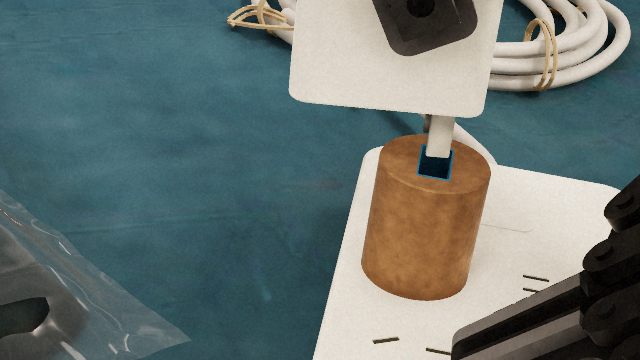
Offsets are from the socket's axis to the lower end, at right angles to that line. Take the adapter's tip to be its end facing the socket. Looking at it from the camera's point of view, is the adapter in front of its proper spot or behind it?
front

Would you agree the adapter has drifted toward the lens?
Yes

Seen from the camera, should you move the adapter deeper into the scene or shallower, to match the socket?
Deeper

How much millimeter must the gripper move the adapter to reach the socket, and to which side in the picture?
0.9 mm to the right

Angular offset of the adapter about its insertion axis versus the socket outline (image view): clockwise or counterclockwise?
counterclockwise

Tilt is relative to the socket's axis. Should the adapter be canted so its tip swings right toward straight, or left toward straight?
Left

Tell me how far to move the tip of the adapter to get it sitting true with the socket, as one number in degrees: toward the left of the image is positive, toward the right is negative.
2°

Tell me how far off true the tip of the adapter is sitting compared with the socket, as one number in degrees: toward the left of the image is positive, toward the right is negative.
-2°
